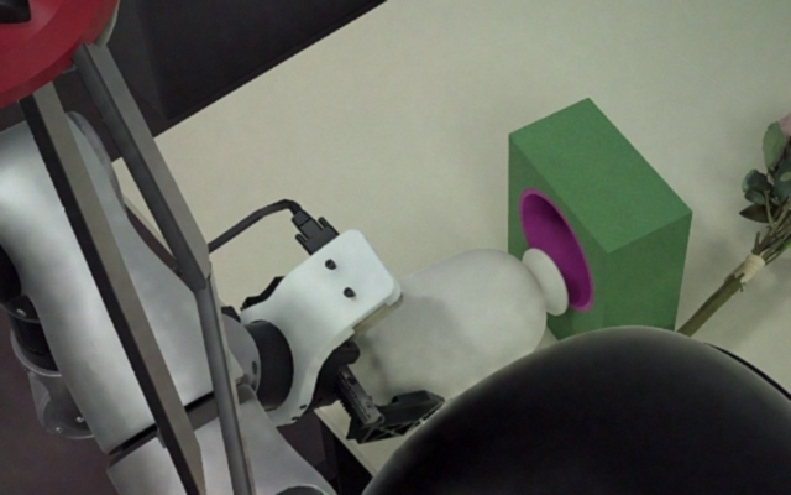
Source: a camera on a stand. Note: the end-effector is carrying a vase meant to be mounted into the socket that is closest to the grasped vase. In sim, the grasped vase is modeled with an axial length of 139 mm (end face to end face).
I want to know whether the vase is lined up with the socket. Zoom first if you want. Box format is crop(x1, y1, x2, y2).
crop(240, 20, 660, 440)
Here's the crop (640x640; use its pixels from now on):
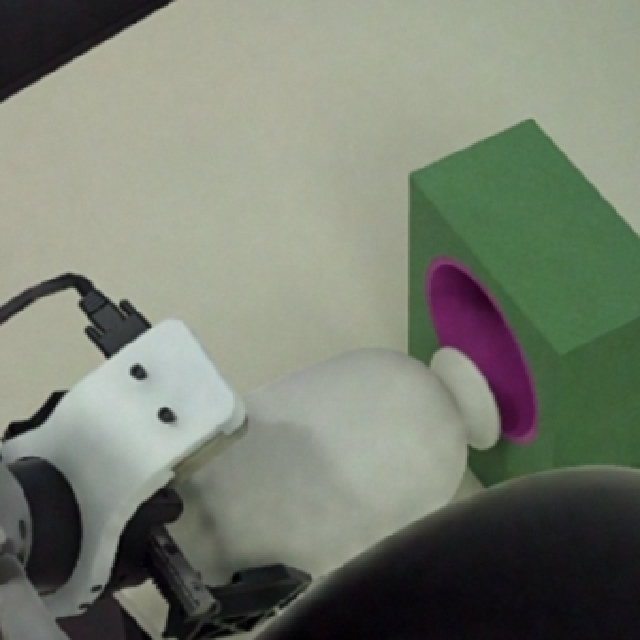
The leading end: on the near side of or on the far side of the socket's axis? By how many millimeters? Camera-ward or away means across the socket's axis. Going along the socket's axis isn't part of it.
Far side, 24.8 mm
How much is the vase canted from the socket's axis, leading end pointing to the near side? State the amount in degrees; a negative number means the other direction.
-6
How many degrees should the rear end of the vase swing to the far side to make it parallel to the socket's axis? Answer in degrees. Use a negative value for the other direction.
6
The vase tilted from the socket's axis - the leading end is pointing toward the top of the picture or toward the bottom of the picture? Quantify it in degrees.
Down, 1°
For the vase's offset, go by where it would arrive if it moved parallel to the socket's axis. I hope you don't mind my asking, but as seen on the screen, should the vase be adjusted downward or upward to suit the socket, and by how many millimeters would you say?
Upward, 14.6 mm
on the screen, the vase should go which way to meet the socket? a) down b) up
b
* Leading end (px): [467, 397]
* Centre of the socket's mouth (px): [480, 351]
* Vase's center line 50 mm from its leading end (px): [367, 444]
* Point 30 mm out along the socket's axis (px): [418, 381]
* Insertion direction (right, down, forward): [0.87, -0.41, 0.26]
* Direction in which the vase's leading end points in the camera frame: [0.85, -0.38, 0.36]
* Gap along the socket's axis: 5.0 mm
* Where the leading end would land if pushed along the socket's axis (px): [477, 392]
